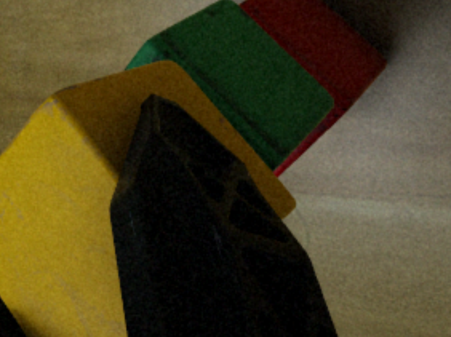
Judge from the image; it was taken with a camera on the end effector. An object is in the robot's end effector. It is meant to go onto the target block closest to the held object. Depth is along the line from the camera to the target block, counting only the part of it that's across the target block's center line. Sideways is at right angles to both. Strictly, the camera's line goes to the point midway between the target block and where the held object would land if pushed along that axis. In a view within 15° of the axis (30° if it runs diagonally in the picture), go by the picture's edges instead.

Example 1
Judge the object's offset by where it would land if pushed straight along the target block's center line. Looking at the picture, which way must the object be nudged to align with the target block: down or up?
Up
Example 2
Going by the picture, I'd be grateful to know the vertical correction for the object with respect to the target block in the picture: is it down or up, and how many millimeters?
Up, 7.0 mm
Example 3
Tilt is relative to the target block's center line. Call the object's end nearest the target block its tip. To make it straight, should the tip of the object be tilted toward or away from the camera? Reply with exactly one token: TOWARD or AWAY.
TOWARD
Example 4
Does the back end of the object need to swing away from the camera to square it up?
Yes
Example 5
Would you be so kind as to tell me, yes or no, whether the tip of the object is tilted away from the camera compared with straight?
Yes
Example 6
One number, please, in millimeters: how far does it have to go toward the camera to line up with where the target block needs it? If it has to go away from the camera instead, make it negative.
-5.0 mm
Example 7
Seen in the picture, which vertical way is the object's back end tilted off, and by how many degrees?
Up, 7°
